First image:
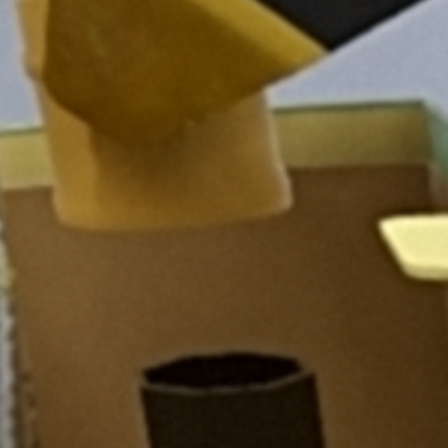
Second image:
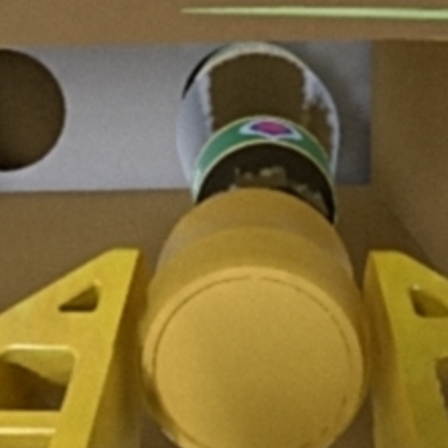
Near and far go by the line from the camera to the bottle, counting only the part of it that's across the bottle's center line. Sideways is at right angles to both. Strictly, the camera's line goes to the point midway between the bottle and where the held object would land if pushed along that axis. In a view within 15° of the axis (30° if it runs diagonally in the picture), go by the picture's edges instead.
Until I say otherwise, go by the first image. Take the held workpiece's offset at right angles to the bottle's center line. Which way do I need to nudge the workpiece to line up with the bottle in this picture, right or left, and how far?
Right, 2.6 mm

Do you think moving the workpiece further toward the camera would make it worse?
Yes

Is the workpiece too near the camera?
Yes
